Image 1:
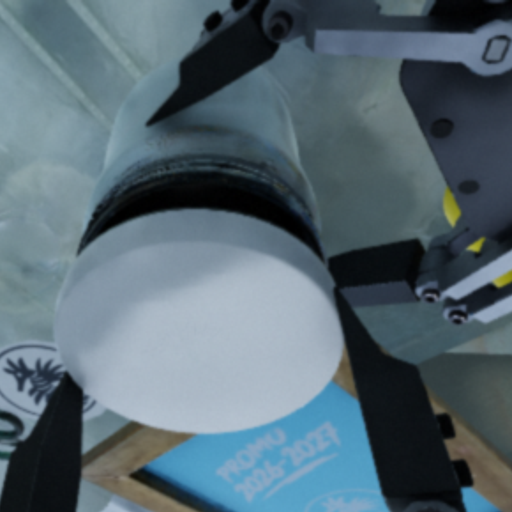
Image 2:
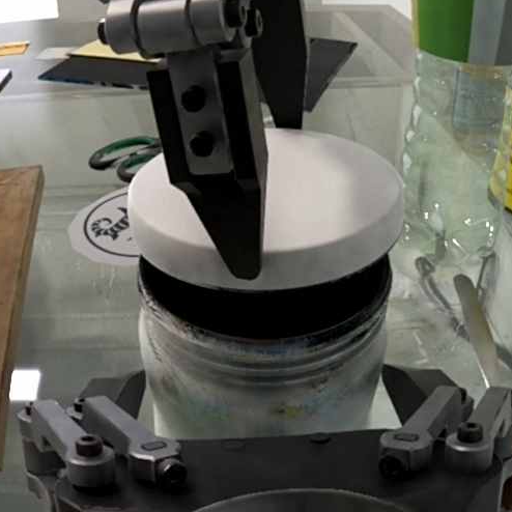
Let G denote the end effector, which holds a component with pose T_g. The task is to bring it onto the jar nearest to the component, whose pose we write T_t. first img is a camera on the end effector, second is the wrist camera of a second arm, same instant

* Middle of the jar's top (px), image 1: [196, 297]
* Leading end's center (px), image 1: [194, 328]
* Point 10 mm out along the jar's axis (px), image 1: [196, 316]
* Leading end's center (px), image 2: [266, 212]
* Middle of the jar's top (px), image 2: [264, 253]
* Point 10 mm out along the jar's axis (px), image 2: [264, 229]
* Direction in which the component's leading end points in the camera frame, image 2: [0.03, 0.90, 0.43]
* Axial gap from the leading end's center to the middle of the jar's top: 16 mm
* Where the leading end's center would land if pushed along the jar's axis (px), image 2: [265, 252]
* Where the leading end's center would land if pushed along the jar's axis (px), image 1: [195, 296]

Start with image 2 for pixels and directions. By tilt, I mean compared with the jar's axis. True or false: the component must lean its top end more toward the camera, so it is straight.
True

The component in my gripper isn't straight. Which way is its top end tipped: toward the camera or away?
Away from the camera.

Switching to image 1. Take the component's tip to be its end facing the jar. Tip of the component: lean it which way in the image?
Left

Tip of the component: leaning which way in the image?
Right

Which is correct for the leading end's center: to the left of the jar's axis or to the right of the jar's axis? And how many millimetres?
Left, 1 mm
